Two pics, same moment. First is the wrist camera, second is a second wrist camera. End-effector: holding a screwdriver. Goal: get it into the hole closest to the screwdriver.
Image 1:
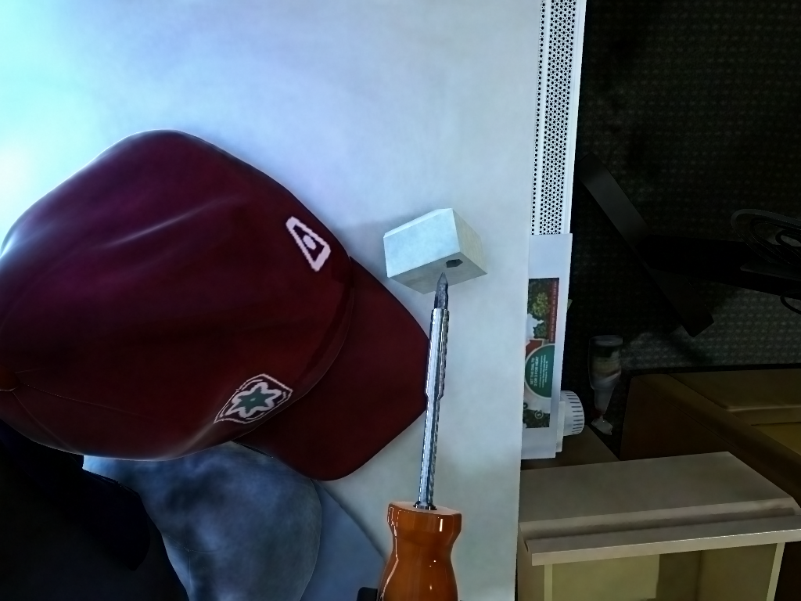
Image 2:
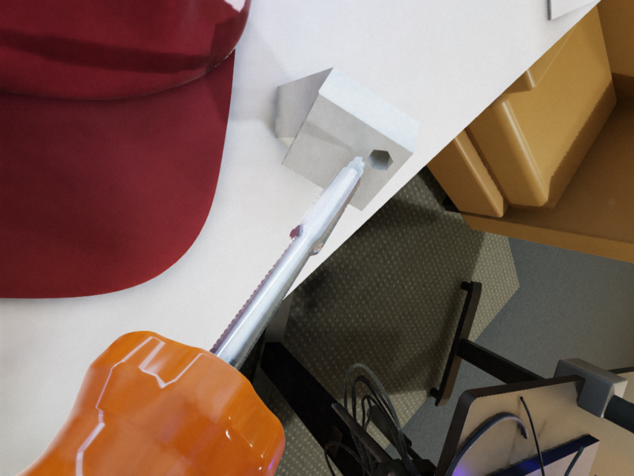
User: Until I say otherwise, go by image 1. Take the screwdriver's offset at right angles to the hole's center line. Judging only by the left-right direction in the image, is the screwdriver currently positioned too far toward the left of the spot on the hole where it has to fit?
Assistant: Yes
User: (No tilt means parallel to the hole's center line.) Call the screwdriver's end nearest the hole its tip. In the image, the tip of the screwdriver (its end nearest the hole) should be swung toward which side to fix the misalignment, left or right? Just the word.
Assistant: left
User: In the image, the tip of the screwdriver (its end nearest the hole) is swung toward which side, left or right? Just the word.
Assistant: right
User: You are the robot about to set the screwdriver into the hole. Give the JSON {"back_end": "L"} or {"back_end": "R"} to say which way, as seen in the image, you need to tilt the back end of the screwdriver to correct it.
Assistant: {"back_end": "R"}
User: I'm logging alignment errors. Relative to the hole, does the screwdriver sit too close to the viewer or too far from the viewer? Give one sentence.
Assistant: It sits too far from the viewer.
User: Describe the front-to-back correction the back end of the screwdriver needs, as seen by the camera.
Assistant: Leaning away from the camera
